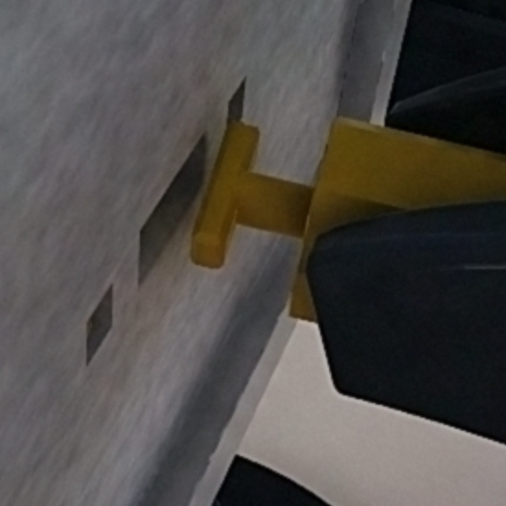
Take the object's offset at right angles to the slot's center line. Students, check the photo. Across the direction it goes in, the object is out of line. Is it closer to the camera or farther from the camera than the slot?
Farther
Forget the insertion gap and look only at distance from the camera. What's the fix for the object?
Move it toward the camera.
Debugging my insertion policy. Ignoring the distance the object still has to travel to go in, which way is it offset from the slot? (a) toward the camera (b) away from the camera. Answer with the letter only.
b
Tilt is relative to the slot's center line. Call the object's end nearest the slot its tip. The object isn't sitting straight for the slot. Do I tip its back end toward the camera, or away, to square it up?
Toward
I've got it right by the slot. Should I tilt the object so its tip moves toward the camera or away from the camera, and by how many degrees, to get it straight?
Tip away from the camera, 7°
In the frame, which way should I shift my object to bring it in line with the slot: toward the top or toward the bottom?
bottom
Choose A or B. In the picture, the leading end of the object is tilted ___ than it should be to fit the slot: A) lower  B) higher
A
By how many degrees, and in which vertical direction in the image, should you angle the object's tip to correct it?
2° up
